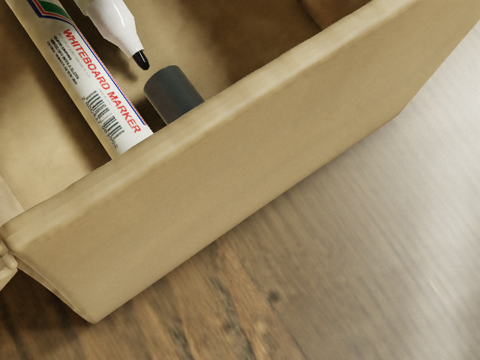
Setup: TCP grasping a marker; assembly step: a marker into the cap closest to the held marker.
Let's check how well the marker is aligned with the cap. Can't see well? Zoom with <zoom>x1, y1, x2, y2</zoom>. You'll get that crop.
<zoom>90, 0, 210, 120</zoom>
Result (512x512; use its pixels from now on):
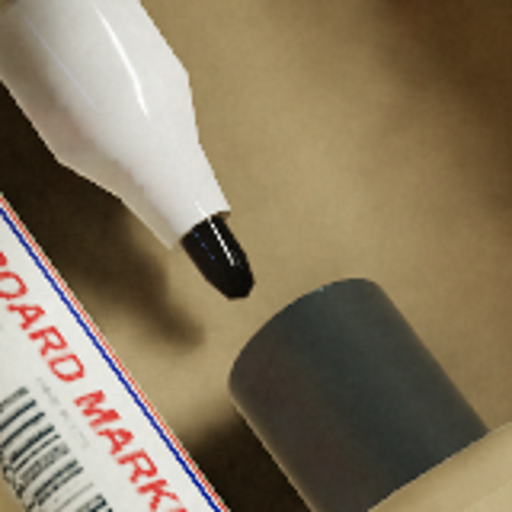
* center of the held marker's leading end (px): (247, 298)
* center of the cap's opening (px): (305, 343)
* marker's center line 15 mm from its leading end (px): (140, 143)
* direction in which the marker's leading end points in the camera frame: [0.57, 0.82, 0.04]
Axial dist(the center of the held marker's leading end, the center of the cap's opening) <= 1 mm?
no
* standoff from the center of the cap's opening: 6.6 mm
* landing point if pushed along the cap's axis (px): (292, 359)
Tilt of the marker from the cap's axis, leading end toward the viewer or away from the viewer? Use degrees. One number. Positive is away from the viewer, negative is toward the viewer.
15
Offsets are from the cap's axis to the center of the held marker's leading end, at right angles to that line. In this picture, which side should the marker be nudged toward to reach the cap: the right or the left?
It should be nudged toward the right.
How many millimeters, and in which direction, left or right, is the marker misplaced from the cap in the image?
1.6 mm, left
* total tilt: 15 degrees
